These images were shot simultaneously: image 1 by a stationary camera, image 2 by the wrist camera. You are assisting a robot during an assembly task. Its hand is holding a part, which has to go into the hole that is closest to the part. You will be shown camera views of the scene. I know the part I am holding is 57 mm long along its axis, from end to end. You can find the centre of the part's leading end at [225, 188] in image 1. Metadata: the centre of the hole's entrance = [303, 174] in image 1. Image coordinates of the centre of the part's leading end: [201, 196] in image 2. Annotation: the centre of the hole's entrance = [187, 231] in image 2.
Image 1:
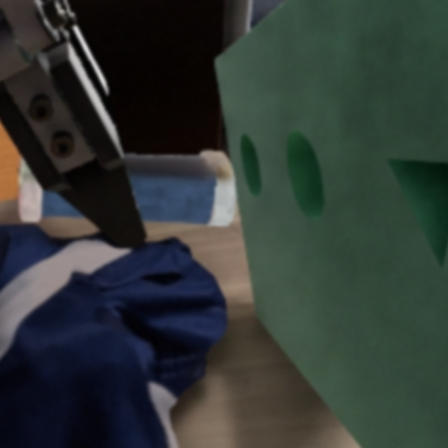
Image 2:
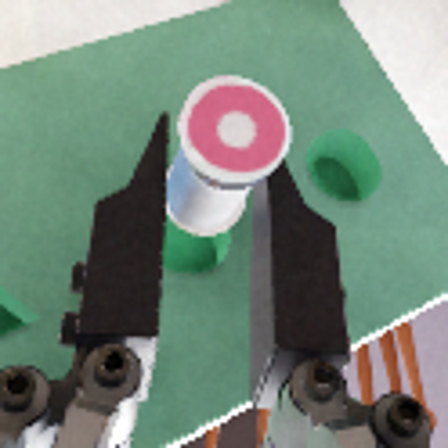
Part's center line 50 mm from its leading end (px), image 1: [44, 186]
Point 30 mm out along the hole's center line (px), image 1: [183, 186]
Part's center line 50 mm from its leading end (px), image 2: [238, 132]
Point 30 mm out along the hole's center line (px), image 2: [205, 188]
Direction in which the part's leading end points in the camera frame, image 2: [-0.21, 0.40, 0.89]
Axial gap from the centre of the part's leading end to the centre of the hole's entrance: 19.2 mm
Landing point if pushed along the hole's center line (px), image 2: [190, 223]
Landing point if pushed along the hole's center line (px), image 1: [302, 180]
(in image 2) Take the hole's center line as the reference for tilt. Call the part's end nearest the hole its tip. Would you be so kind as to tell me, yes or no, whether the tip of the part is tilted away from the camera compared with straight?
Yes
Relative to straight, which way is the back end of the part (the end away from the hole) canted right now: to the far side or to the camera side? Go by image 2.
Camera side
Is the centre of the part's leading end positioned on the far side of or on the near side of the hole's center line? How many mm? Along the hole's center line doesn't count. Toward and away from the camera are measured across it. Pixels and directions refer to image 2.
Far side, 2.5 mm
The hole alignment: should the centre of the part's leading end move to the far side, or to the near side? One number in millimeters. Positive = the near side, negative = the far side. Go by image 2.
2.5
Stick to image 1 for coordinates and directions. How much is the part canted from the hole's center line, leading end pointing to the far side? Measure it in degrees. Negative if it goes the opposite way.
5.2
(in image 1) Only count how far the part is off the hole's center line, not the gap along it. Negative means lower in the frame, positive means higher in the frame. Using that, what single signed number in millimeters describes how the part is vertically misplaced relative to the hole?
-1.6 mm
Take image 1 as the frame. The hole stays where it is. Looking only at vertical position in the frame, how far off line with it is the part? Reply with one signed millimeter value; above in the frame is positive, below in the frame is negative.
-1.6 mm
